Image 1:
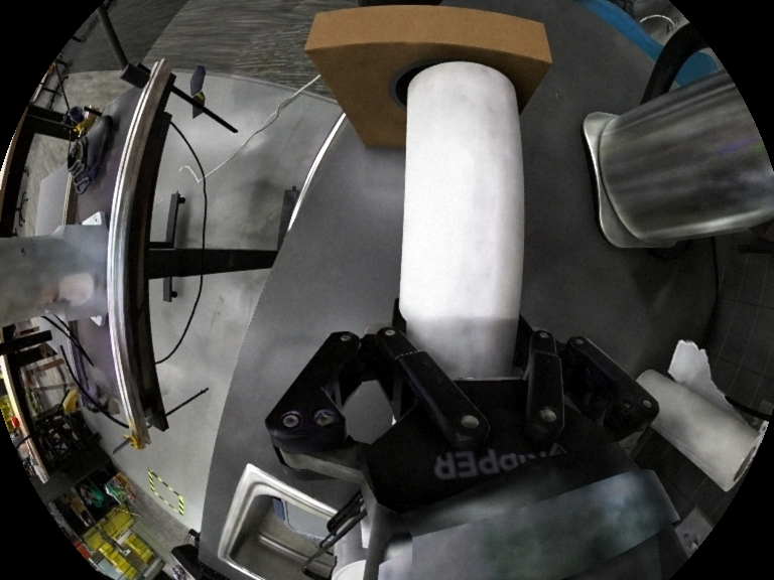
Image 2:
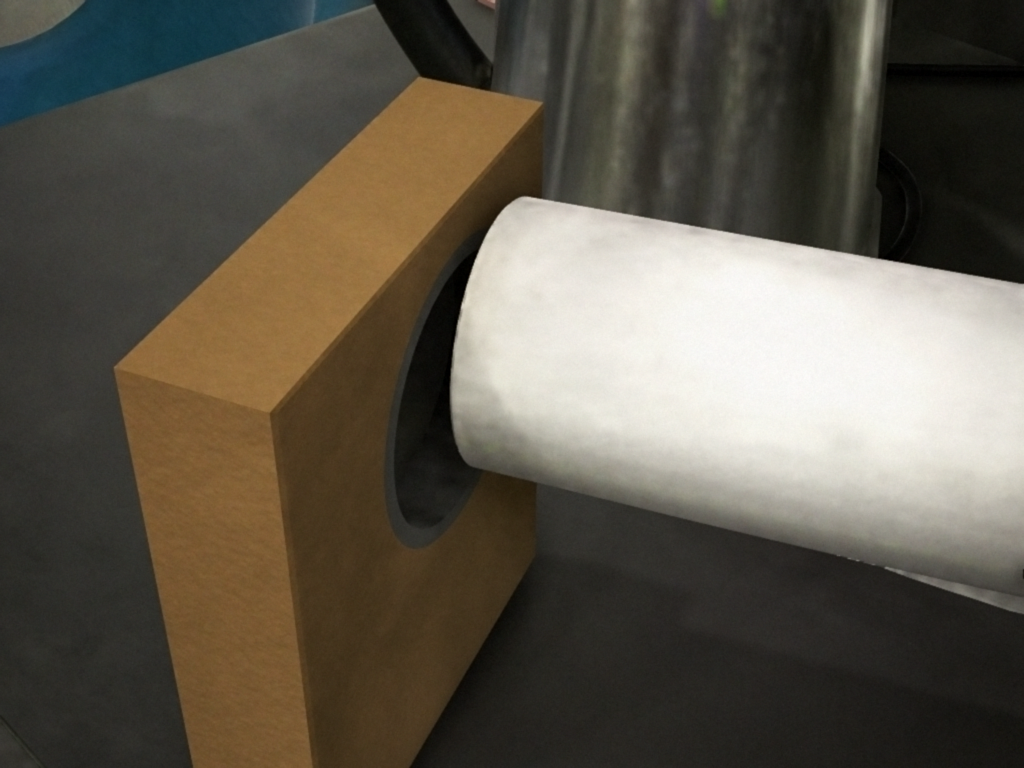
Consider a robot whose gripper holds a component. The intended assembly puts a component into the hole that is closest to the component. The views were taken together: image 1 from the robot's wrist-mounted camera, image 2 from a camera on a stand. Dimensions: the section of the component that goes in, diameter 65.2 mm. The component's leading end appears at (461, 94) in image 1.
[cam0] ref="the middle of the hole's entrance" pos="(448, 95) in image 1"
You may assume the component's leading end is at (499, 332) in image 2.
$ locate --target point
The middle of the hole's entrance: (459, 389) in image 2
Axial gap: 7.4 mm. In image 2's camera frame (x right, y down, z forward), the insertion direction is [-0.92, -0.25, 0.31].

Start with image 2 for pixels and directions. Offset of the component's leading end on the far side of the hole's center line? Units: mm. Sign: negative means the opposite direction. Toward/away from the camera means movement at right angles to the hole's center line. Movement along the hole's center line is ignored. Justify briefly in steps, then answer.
Image 2: leading end at (499, 332), hole at (459, 389)
Image 1: leading end at (461, 94), hole at (448, 95)
Let g be the gap along the axis, d the offset away from image 2's camera, and s the offset downward in image 2
s ≈ -15.6 mm
In image 2 it looks 5.8 mm out along the axis: 0.94 g + 0.34 d + 0.01 s = 5.8
In image 1 it looks 8.0 mm across the axis (right is positive): 0.74 d - 0.67 s = 8.0
Solving: g = 7.5 mm, d = -3.3 mm
So: -3.3
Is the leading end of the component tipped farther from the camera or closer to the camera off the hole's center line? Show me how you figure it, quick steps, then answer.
If it were straight, the component would be seen about 71° from end-on
It's seen about 73° from end-on
Its tail end leans 73 - 71 = 2° farther from the camera, so its leading end points closer to the camera
So: Closer
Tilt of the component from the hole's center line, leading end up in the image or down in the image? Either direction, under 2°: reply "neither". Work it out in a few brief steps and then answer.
Leading end at (499, 332)
50 mm back along its center line: (705, 373)
If it were straight, that would be at (701, 384)
The difference has a component of 11.9 px up in the image
At about 4.4 px/mm, that's 11.9 / 4.4 = 2.7 mm
Its tail end leans asin(2.7 / 50) = 3° that way, so its leading end points down in the image
So: Down
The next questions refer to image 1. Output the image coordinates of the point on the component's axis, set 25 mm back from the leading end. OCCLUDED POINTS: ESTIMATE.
(463, 128)
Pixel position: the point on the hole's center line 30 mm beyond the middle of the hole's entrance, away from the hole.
(446, 133)
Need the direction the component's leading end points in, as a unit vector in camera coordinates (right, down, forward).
[0.04, -0.99, -0.09]
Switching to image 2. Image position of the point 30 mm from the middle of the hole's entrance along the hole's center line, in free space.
(575, 420)
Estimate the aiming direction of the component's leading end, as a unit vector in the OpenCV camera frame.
[-0.94, -0.20, 0.28]
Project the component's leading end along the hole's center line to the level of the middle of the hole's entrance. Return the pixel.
(471, 325)
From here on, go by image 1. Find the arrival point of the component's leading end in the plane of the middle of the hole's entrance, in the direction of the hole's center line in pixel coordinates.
(461, 85)
